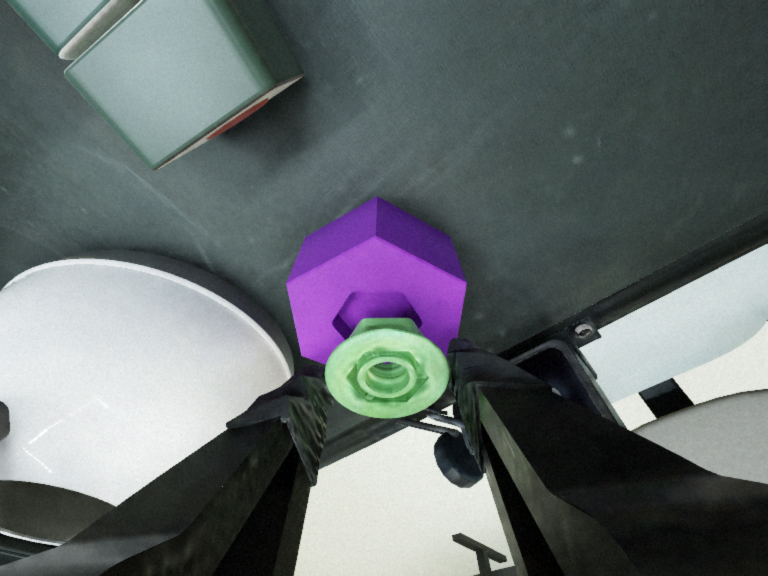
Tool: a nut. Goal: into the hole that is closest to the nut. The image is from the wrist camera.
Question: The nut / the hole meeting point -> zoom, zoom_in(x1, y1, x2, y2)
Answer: zoom_in(310, 250, 500, 440)
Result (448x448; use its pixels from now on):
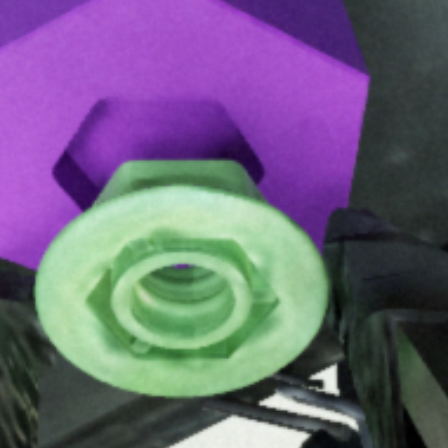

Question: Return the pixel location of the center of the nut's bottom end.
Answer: (180, 230)

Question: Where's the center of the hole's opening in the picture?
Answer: (158, 173)

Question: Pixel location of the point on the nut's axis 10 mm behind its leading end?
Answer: (181, 288)

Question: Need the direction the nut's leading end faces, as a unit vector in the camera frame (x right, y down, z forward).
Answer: [-0.01, -0.53, 0.85]

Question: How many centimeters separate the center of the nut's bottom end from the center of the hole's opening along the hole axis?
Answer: 1.0 cm

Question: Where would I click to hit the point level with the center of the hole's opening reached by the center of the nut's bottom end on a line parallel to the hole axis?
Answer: (179, 177)

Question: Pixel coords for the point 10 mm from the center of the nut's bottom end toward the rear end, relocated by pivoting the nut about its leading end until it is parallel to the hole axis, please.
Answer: (181, 291)

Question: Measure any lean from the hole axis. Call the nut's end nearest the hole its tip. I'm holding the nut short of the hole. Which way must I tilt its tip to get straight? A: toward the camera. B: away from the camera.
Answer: A

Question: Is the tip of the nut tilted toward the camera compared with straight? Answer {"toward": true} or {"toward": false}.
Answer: {"toward": false}

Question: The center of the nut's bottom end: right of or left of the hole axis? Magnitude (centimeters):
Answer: 0.3 cm right

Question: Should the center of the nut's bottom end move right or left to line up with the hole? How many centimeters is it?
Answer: 0.3 cm left
